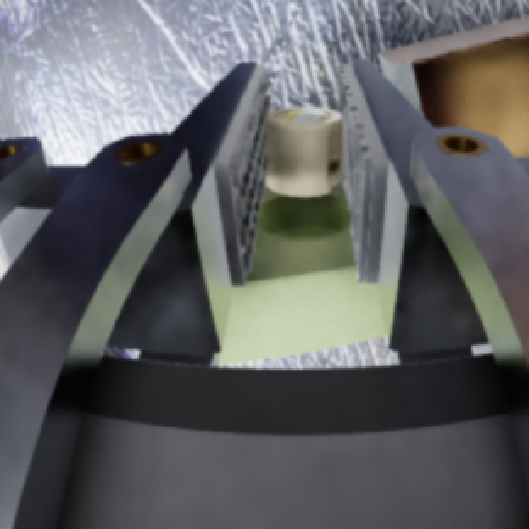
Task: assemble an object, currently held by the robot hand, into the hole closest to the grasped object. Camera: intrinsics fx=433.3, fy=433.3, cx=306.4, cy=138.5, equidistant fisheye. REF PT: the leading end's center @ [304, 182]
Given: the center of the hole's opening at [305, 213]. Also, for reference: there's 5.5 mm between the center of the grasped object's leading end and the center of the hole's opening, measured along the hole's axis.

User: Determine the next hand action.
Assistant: Move the object 5.6 mm closer to the camera. Then slide it straight in.
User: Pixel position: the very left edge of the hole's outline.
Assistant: [255, 215]
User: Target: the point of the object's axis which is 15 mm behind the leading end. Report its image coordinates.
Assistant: [304, 121]
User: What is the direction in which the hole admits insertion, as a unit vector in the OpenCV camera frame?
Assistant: [0.03, 0.95, 0.31]
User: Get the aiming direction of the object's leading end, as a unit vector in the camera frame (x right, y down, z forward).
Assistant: [0.00, 0.96, 0.29]
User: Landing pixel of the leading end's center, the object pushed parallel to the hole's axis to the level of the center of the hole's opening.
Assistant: [305, 203]
